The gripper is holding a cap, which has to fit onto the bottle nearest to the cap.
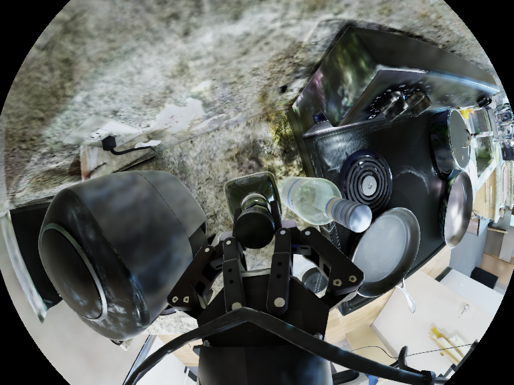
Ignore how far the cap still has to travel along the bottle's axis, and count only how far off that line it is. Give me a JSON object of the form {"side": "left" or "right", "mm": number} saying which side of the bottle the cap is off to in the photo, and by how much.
{"side": "left", "mm": 2}

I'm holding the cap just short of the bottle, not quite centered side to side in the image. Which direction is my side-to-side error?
Leftward.

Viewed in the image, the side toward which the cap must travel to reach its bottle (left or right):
Right

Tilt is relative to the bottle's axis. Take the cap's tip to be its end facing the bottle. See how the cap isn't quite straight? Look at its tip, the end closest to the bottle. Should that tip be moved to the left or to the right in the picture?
Left

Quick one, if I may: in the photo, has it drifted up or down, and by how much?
Down, 4 mm

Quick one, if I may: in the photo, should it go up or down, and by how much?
Up, 4 mm

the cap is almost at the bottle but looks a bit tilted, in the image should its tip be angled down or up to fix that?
its tip should be angled down.

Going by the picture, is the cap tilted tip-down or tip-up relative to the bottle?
tip-up
